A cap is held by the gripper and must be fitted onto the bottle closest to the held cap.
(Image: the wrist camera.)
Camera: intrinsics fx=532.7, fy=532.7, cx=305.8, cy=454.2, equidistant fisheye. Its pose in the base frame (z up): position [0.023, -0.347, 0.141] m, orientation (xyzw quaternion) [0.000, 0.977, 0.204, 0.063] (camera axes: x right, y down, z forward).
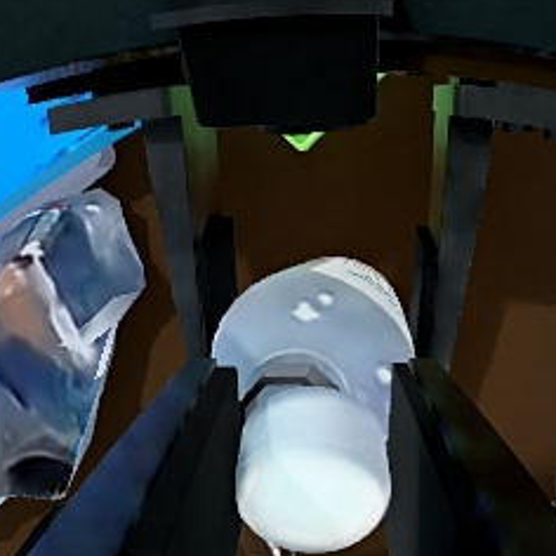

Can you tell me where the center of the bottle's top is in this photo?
(286,425)
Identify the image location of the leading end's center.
(312,446)
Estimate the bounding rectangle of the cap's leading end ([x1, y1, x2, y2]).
[241, 386, 384, 497]
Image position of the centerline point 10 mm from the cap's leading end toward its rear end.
(312,492)
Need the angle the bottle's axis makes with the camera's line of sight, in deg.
23 degrees
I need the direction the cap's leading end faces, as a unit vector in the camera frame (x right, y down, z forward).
[0.02, -0.65, 0.76]
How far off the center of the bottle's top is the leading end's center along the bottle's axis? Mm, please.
4.0 mm
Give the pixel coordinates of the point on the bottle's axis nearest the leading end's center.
(282,435)
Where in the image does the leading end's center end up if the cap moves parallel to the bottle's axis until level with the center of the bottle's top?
(315,436)
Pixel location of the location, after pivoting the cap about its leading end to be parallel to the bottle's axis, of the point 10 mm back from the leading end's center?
(304,475)
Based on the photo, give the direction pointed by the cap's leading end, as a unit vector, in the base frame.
[0.09, -0.29, -0.95]
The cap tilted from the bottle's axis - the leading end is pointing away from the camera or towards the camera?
Towards
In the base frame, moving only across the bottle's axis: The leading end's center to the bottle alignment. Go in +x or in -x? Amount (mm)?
+x, 4.7 mm
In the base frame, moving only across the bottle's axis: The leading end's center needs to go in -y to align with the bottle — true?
Yes
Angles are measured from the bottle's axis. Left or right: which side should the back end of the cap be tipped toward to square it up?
Left
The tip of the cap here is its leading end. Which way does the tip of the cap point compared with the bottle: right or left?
Left
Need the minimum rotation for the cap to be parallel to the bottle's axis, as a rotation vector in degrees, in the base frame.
[17, 5, 0]
